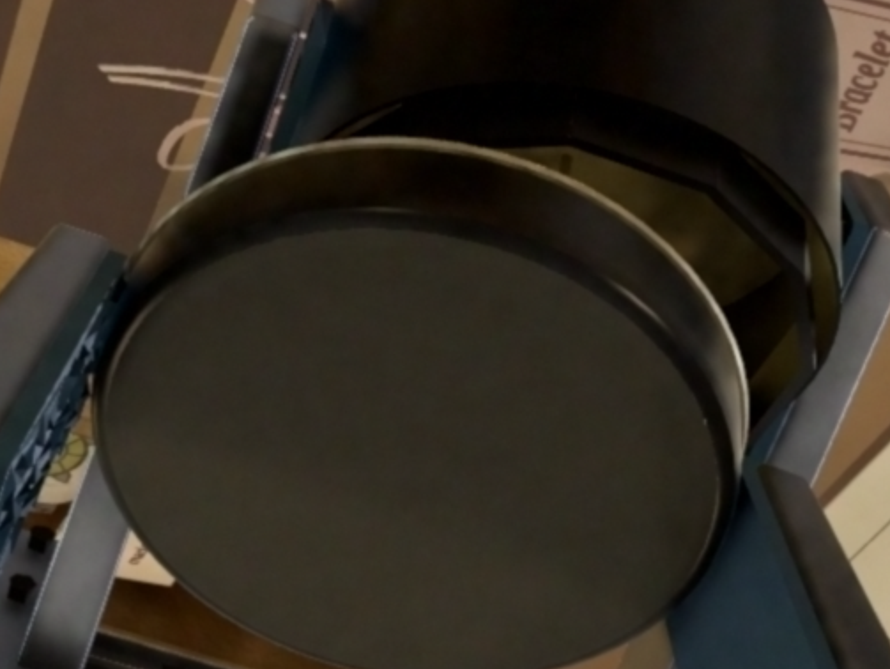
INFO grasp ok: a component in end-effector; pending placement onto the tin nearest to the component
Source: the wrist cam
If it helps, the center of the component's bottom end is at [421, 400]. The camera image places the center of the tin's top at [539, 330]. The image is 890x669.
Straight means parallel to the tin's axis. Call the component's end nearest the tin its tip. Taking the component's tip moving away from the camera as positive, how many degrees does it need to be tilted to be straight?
-10°

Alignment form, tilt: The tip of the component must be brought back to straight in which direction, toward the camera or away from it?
The tip must be brought back 10° toward the camera.

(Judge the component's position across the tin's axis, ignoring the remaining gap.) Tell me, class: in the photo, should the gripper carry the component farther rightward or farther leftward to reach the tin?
It should carry it farther rightward.
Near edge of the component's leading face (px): [459, 140]
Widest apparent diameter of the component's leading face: 648 px
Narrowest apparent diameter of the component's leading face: 475 px
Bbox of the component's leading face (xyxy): [108, 135, 747, 619]
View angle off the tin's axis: 51 degrees
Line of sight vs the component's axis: 44 degrees
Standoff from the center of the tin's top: 12.0 mm
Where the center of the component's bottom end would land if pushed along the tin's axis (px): [438, 313]
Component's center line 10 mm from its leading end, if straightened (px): [405, 480]
